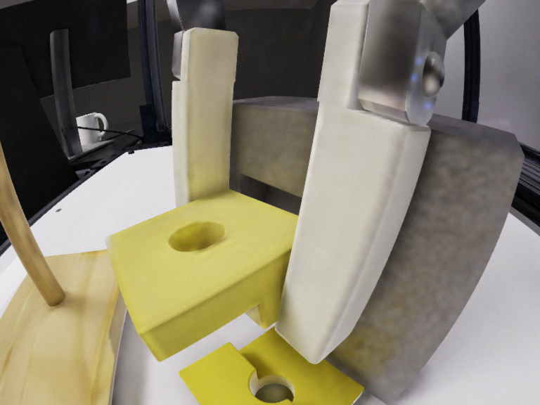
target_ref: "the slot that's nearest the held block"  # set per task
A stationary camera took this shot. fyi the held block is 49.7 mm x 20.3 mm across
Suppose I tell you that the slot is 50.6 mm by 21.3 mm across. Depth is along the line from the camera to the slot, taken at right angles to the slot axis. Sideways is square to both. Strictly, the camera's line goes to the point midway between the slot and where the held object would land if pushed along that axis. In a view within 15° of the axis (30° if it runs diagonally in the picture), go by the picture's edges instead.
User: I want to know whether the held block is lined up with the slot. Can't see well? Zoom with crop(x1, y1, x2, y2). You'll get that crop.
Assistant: crop(50, 60, 380, 390)
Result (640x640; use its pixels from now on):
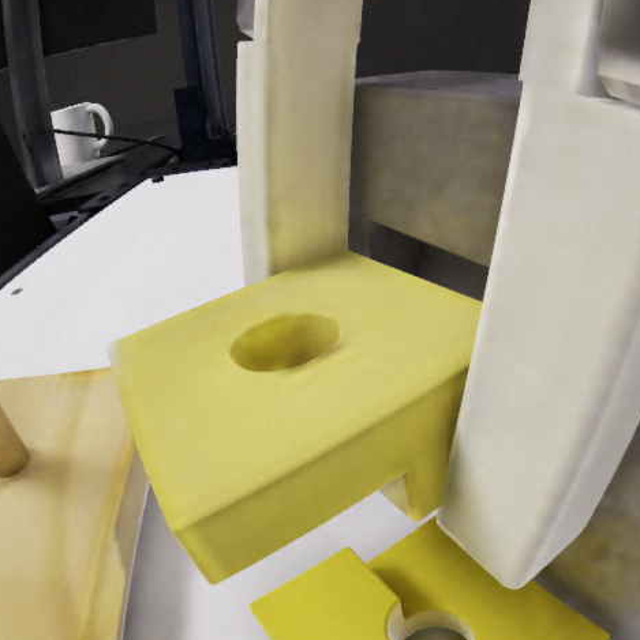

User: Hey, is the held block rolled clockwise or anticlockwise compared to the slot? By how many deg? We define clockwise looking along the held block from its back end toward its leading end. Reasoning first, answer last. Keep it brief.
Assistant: Across its leading end, its midline runs from x=420, y=276 to x=433, y=375
Matched to the slot, that would run from x=423, y=278 to x=430, y=373
So it's rolled about 5° anticlockwise
Answer: anticlockwise, 5°

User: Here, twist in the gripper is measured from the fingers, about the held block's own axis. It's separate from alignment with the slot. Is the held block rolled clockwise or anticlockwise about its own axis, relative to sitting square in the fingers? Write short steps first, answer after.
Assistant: Across its leading end, its midline runs from x=420, y=276 to x=433, y=375
Square in the fingers, that would run from x=427, y=280 to x=426, y=370
So it's rolled about 11° anticlockwise
Answer: anticlockwise

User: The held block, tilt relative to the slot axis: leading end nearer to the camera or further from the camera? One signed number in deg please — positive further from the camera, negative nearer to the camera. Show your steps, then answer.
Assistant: If it were straight, the held block would be seen about 57° from end-on
It's seen about 59° from end-on
Its back end leans 59 - 57 = 2° further from the camera, so its leading end points nearer to the camera
Answer: -2

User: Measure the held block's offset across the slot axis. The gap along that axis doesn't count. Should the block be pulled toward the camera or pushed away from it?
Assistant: pulled

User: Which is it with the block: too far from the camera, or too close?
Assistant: Too far from the camera, 4.2 mm.

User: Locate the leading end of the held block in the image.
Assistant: x=427, y=328

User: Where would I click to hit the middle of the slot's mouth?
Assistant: x=455, y=309

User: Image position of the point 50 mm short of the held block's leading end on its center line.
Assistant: x=159, y=464

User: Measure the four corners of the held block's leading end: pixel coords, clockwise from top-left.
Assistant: x=343, y=247, x=537, y=321, x=537, y=433, x=360, y=332

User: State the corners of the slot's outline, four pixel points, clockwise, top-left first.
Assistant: x=366, y=218, x=584, y=307, x=567, y=422, x=375, y=309

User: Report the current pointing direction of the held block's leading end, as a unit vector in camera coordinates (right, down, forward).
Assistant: [0.76, -0.35, 0.56]

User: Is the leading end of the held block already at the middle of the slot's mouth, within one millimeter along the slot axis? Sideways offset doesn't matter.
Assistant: no

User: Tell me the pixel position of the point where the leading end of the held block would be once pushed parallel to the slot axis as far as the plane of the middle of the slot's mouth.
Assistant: x=445, y=319
